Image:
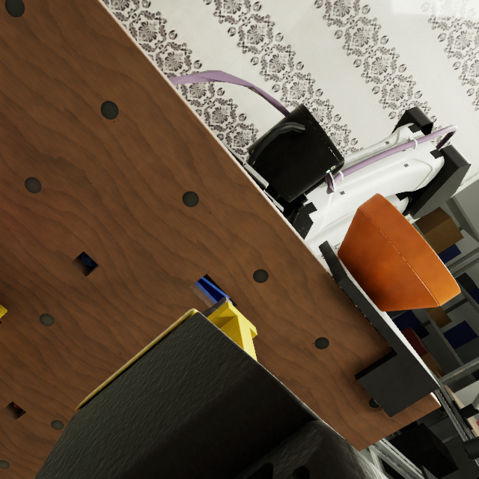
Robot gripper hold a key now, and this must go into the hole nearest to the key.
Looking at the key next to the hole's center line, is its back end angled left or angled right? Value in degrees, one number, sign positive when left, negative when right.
-7
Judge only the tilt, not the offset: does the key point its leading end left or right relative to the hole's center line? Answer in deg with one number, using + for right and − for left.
-7
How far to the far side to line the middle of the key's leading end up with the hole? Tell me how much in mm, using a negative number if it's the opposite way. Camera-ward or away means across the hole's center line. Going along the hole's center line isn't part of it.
3
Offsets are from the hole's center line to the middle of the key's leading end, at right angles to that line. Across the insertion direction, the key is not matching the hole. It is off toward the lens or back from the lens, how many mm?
Toward the lens, 3 mm.
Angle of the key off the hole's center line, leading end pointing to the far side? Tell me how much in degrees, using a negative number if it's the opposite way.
2
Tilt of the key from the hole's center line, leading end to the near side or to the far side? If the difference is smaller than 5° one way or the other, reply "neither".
neither
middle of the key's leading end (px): x=211, y=312
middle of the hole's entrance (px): x=213, y=296
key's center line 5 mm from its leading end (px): x=212, y=320
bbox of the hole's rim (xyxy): [189, 274, 236, 317]
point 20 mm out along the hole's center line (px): x=208, y=324
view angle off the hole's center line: 30°
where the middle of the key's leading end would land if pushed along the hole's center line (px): x=215, y=290
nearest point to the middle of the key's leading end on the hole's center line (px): x=209, y=319
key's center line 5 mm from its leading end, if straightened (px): x=210, y=320
